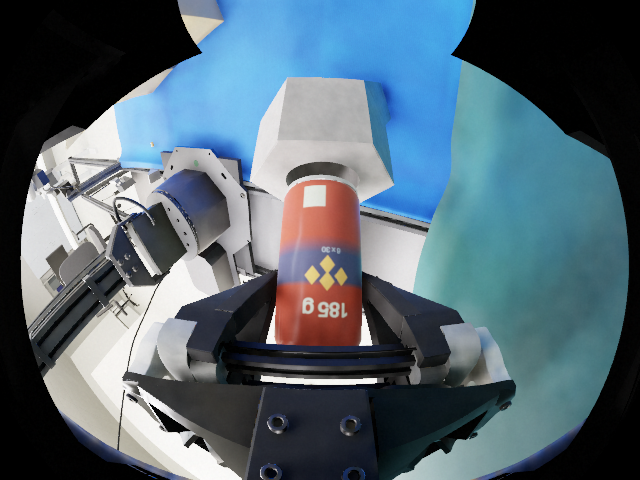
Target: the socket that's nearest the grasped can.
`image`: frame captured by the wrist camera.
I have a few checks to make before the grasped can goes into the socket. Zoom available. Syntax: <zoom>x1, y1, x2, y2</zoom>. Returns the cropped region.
<zoom>160, 130, 460, 430</zoom>
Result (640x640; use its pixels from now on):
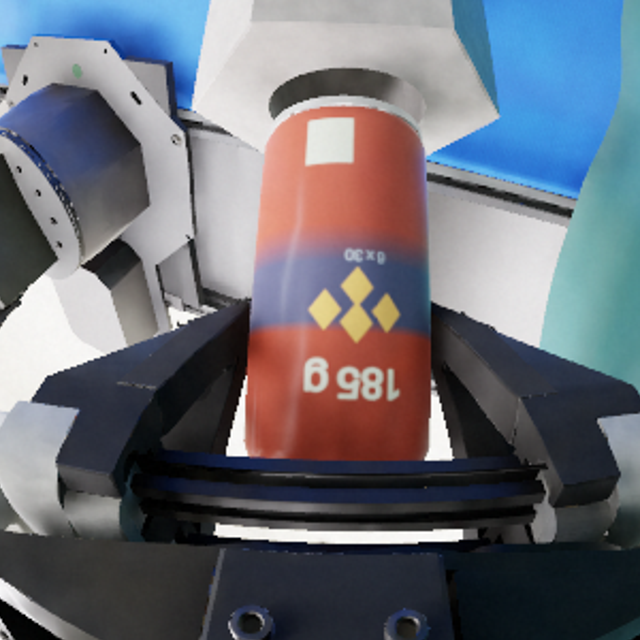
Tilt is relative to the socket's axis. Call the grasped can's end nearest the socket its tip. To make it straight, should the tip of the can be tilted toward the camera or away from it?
The tip should be tilted 3.7° toward the camera.
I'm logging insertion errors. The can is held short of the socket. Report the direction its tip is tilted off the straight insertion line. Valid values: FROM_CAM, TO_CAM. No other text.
FROM_CAM
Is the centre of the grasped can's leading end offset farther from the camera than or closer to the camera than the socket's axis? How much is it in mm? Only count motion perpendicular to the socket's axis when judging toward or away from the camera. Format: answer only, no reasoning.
0.2 mm farther
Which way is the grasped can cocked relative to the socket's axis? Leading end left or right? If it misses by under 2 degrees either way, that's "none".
none
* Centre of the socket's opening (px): (346, 111)
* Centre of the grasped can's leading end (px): (345, 138)
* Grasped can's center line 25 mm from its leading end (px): (343, 207)
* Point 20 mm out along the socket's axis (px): (346, 164)
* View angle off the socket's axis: 60.6 degrees
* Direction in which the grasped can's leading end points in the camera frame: [0.03, -0.94, 0.33]
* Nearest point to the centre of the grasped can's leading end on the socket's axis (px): (346, 138)
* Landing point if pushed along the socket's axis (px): (346, 111)
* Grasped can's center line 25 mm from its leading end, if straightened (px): (344, 209)
